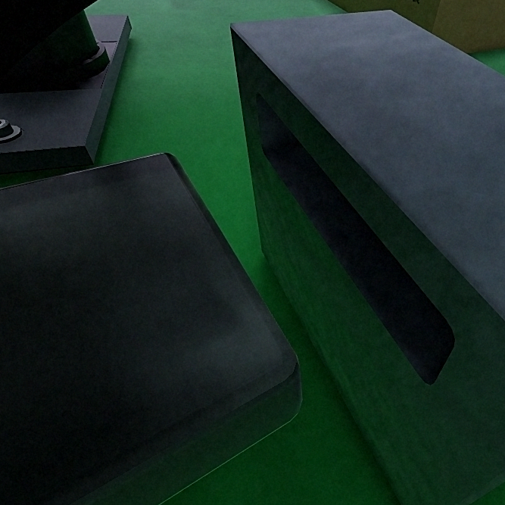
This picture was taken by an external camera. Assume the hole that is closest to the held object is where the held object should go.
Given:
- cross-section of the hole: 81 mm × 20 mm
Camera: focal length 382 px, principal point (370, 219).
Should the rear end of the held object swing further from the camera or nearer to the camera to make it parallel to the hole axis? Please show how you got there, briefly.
Leading end at (228, 253)
30 mm back along its center line: (77, 309)
If it were straight, that would be at (78, 306)
The difference has a component of 1.9 px nearer to the camera
At about 1.35 px/mm, that's 1.9 / 1.35 = 1.4 mm
Its rear end leans asin(1.4 / 30) = 3° that way, so its leading end points further from the camera
=> Further

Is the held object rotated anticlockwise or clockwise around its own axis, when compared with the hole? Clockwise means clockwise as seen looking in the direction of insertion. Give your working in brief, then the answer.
Across its leading end, its midline runs from (221, 226) to (233, 278)
Matched to the hole, that would run from (222, 228) to (232, 276)
So it's rolled about 5° anticlockwise
=> Anticlockwise

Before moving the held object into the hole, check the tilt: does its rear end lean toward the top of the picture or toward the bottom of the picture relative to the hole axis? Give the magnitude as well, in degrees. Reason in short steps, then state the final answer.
Leading end at (228, 253)
30 mm back along its center line: (77, 309)
If it were straight, that would be at (78, 306)
The difference has a component of 3.2 px toward the bottom of the picture
At about 5.01 px/mm, that's 3.2 / 5.01 = 0.6 mm
Its rear end leans asin(0.6 / 30) = 1° that way, so its leading end points toward the top of the picture
=> 1° down

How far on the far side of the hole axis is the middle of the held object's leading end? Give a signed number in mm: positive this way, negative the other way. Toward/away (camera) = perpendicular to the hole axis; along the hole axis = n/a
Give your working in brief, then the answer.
Leading end at (228, 253), hole at (326, 211)
Gap along the axis ≈ 20.5 mm
Pushed straight in, it lands at (307, 226)
Its miss has a component of 22.5 px further from the camera
Scale that way ≈ 1.35 px/mm
Offset = 22.5 / 1.35 = 16.7 mm
=> 16.7

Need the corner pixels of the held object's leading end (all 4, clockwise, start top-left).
(173, 148), (304, 361), (307, 409), (188, 197)

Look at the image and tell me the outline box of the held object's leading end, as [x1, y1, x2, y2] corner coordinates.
[173, 148, 307, 409]

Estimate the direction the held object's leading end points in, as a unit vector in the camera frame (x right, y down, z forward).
[0.81, -0.33, 0.49]

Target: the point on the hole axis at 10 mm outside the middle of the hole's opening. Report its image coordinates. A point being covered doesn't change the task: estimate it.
(283, 225)

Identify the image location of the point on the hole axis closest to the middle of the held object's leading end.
(233, 242)
